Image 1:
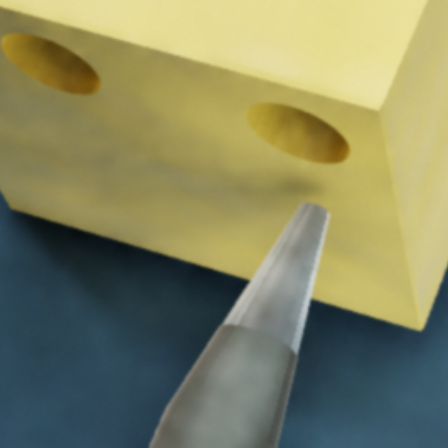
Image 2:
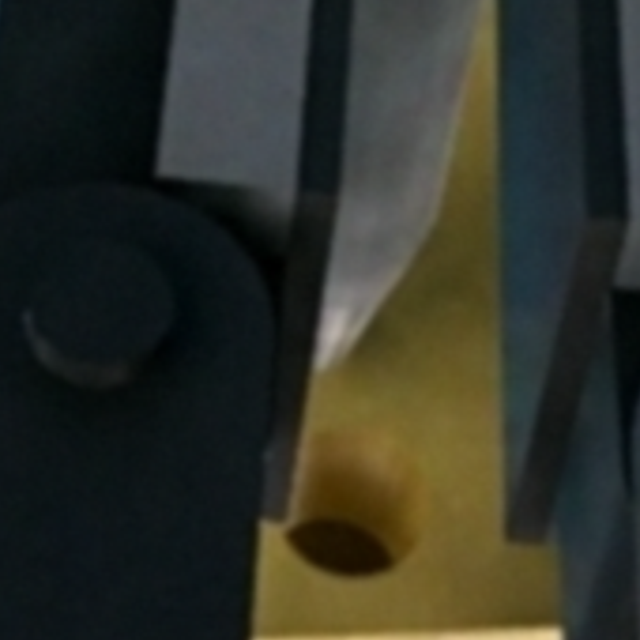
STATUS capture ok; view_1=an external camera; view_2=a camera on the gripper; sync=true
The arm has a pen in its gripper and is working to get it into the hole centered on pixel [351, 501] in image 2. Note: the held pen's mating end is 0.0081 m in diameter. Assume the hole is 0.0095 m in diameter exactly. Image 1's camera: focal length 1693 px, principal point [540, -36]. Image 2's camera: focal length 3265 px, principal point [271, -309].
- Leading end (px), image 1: [315, 209]
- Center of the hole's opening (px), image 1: [298, 133]
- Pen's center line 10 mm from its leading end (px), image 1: [271, 311]
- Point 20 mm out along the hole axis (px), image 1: [201, 345]
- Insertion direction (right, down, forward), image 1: [0.30, -0.79, 0.54]
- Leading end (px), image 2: [321, 349]
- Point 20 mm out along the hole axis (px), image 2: [385, 372]
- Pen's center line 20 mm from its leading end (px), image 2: [351, 198]
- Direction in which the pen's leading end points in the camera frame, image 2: [-0.07, 0.59, 0.80]
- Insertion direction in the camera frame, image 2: [-0.07, 0.56, 0.82]
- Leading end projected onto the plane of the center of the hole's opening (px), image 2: [318, 365]
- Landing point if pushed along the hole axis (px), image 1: [325, 185]
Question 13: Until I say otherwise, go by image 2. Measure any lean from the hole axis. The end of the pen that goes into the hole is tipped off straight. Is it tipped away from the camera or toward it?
toward
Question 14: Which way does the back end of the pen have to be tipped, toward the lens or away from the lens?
Toward the lens
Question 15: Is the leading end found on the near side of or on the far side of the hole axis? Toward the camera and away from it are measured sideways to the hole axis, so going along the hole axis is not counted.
Far side
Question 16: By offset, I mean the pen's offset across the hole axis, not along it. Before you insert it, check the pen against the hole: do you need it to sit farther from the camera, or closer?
Closer
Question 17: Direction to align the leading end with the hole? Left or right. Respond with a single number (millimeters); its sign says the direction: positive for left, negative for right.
-4
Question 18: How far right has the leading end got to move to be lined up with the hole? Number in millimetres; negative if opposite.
4
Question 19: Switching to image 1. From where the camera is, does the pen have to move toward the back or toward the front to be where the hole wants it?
front
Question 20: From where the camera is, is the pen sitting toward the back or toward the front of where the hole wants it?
back
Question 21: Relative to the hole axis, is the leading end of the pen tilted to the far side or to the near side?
Near side
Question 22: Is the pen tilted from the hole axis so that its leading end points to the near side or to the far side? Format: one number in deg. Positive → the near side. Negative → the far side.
2
